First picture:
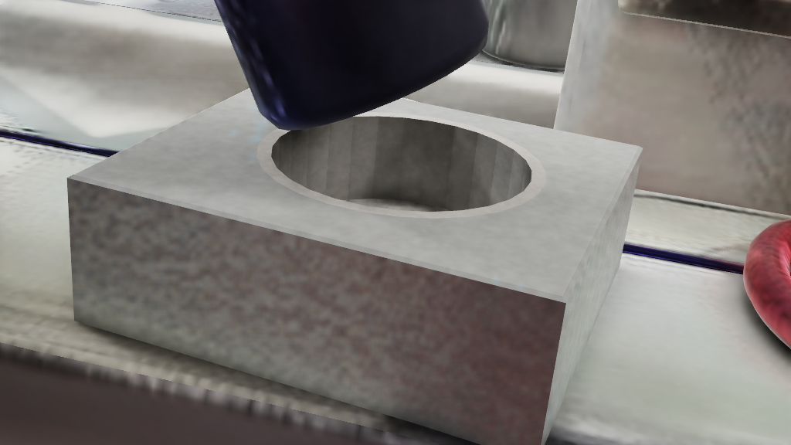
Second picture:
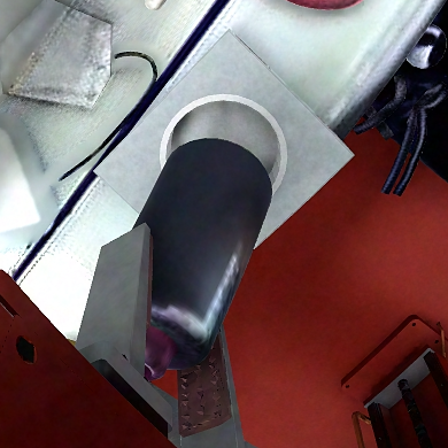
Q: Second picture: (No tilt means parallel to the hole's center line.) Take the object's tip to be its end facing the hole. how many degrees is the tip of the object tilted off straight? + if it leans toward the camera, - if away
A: +24°
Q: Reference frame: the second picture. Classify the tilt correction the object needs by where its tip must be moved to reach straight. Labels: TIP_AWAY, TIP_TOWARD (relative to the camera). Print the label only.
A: TIP_AWAY
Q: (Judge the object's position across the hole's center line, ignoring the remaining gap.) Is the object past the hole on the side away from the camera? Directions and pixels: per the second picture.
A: Yes
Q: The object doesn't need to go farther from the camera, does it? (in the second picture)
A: No, it doesn't.
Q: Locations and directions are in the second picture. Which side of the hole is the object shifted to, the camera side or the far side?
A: The far side, 7 mm.
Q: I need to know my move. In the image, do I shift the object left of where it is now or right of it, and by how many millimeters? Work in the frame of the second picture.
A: Right of it, 1 mm
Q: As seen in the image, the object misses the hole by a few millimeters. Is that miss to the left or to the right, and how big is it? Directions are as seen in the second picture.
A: To the left, 1 mm
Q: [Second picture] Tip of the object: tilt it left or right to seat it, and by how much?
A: Left by 11°
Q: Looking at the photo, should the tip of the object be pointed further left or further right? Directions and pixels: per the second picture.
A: It should be pointed further left.
